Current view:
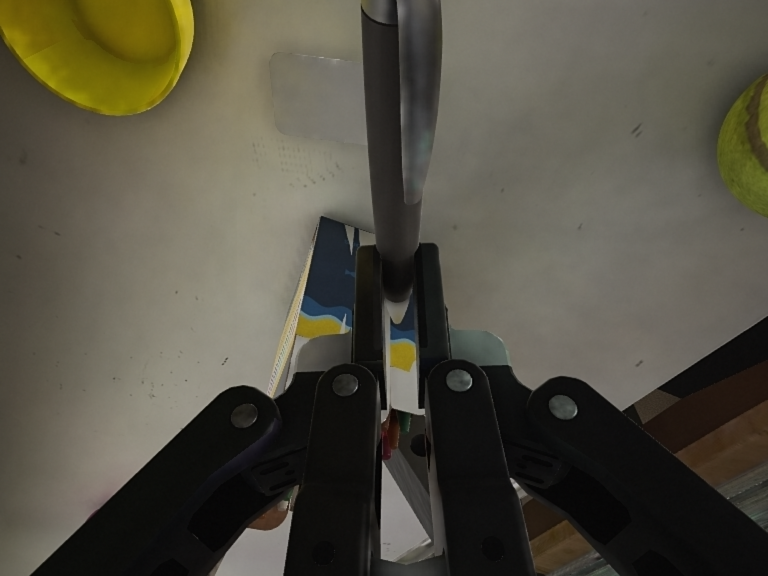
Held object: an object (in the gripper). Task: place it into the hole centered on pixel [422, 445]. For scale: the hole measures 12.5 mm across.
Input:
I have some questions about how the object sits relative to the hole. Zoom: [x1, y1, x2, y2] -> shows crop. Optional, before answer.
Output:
[160, 136, 600, 576]
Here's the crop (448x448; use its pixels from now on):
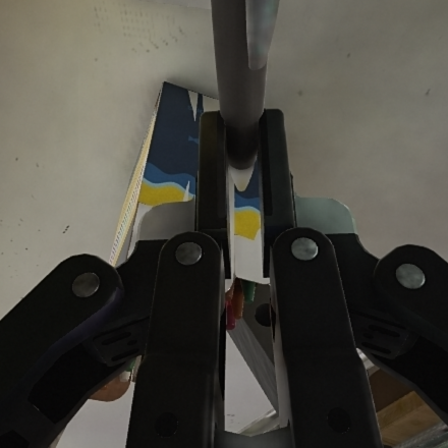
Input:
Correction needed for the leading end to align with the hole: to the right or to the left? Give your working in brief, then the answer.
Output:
Leading end at (241, 187), hole at (267, 314)
Gap along the axis ≈ 97.1 mm
Pushed straight in, it lands at (241, 333)
Its miss has a component of 25.5 px to the left
Scale that way ≈ 2.08 px/mm
Offset = 25.5 / 2.08 = 12.3 mm
Final answer: right
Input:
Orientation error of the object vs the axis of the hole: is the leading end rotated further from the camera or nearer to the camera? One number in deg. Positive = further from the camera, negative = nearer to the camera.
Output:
23
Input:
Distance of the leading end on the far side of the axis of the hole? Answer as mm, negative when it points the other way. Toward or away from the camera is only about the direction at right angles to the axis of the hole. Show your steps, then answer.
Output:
Leading end at (241, 187), hole at (267, 314)
Gap along the axis ≈ 97.1 mm
Pushed straight in, it lands at (241, 333)
Its miss has a component of 20.0 px nearer to the camera
Scale that way ≈ 1.9 px/mm
Offset = 20.0 / 1.9 = 10.5 mm
Final answer: -10.5
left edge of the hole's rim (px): (254, 314)
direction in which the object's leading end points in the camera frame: [0.03, 0.43, 0.90]
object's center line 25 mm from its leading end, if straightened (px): (241, 129)
